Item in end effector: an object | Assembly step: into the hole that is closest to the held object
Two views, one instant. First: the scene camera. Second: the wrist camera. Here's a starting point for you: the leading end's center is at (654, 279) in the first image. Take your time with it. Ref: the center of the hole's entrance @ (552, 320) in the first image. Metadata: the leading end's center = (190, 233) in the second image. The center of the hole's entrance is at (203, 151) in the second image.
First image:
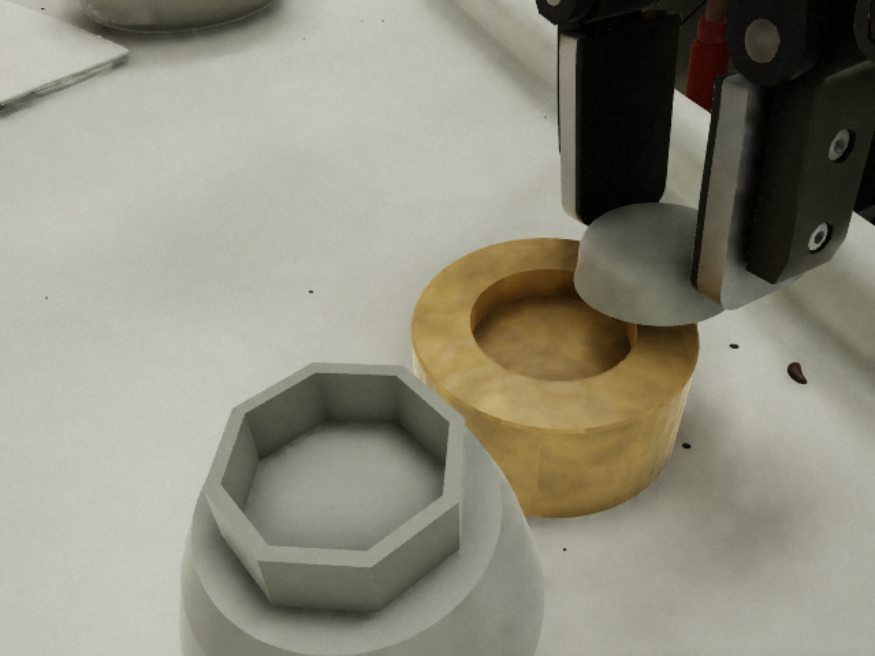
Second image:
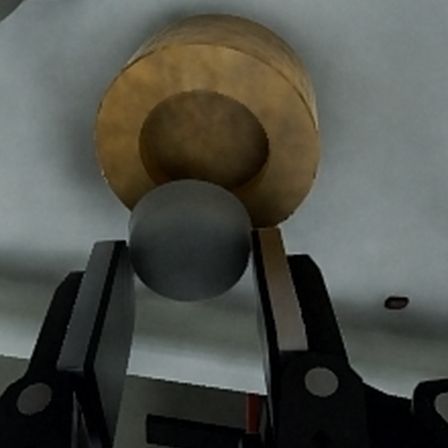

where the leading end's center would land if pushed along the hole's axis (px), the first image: (650, 298)
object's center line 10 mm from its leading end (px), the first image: (658, 232)

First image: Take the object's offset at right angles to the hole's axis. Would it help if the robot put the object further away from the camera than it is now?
No
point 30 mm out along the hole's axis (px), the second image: (179, 228)

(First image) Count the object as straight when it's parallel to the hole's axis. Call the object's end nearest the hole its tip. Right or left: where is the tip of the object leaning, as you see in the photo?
right
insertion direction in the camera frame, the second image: [0.17, -0.38, 0.91]
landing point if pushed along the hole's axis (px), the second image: (193, 221)

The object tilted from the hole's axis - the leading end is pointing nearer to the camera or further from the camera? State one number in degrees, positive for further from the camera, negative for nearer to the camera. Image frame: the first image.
-6
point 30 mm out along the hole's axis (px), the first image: (565, 182)
